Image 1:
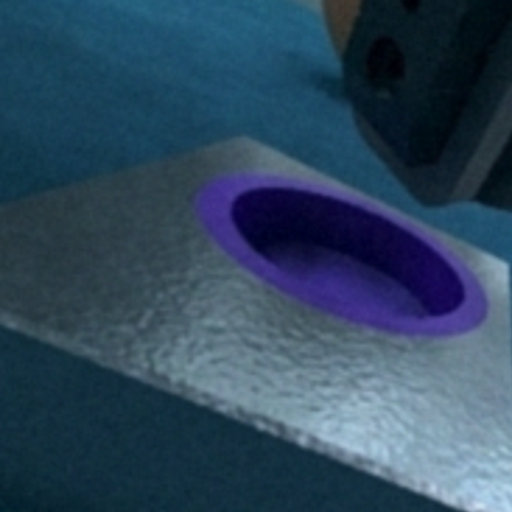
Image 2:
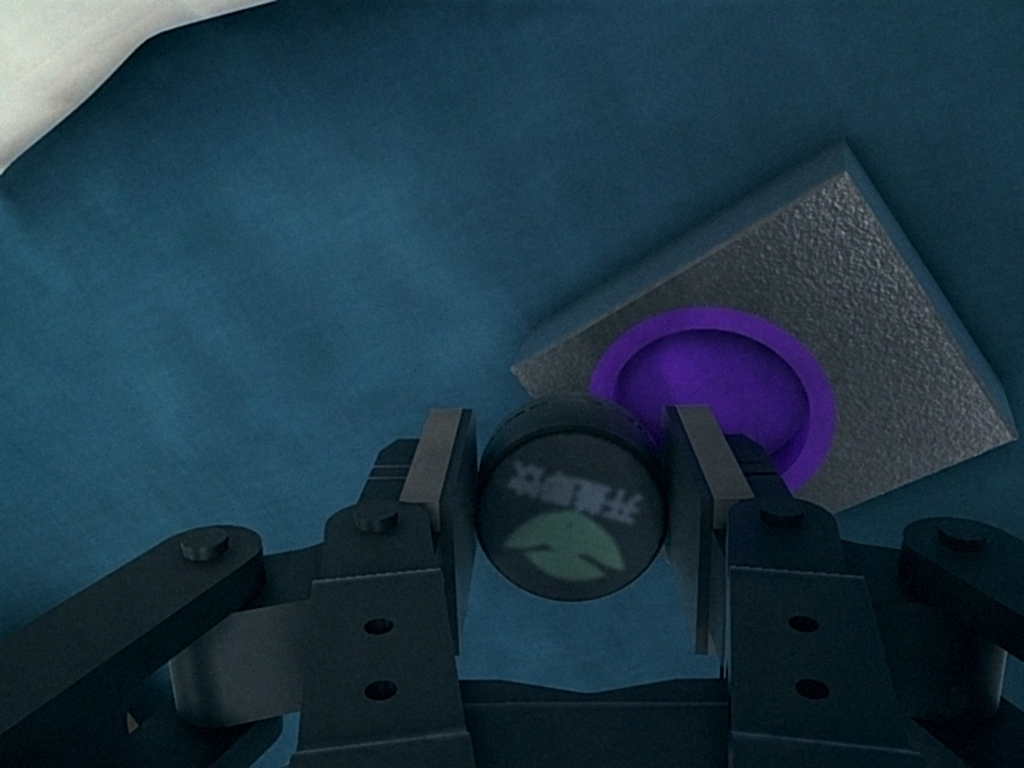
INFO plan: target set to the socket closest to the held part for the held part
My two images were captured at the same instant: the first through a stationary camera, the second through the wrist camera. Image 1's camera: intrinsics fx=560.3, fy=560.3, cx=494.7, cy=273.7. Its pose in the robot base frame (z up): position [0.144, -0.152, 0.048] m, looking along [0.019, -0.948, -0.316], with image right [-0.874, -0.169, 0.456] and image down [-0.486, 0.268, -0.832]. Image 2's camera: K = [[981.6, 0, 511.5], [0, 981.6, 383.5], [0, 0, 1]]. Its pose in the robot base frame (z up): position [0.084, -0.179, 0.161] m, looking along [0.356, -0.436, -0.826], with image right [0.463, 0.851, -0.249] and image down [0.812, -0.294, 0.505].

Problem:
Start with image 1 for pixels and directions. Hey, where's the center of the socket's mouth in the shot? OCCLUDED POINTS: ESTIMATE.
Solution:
(357, 246)

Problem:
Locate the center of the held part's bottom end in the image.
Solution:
(472, 151)

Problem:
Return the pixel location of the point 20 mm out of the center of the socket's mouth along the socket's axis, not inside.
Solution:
(415, 116)

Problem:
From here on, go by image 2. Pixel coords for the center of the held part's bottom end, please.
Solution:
(570, 477)

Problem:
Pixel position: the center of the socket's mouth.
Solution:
(707, 416)

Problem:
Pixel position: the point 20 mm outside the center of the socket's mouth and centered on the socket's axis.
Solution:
(696, 485)

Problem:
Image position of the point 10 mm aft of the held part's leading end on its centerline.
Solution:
(570, 504)

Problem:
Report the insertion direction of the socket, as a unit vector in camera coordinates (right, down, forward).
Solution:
[0.25, -0.50, 0.83]

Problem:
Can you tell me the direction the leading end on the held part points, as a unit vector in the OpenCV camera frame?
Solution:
[0.05, -0.33, 0.94]

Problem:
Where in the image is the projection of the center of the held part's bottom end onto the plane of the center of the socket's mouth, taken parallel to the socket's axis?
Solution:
(589, 423)

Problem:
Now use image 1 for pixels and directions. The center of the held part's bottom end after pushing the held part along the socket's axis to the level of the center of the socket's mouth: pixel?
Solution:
(430, 236)

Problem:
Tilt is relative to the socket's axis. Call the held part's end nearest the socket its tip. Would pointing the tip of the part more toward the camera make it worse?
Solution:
No

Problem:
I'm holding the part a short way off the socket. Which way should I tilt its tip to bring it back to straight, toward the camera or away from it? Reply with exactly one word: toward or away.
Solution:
toward

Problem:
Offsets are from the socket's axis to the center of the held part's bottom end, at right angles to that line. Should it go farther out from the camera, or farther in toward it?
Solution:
Farther in toward the camera, 18.6 mm.

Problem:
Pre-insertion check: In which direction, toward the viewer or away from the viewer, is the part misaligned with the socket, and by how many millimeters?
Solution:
Away from the viewer, 18.6 mm

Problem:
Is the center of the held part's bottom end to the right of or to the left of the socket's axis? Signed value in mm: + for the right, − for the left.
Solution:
+9.5

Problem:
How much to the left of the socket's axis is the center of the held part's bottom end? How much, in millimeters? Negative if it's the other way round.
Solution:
-9.5
